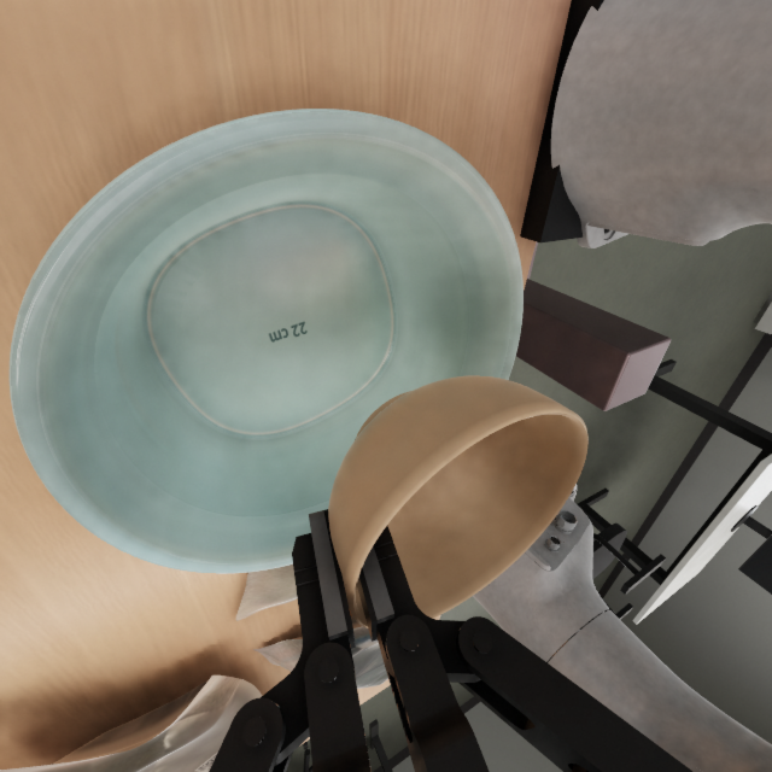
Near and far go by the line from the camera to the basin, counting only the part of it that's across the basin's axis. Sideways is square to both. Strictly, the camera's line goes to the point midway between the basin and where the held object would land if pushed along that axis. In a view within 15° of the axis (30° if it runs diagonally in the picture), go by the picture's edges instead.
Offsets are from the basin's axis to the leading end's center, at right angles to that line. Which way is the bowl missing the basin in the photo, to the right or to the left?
It's missing it to the right.
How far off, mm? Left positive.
-11.9 mm
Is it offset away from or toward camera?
Away
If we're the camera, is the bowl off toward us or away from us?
away from us
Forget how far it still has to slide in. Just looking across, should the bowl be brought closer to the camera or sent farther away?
closer
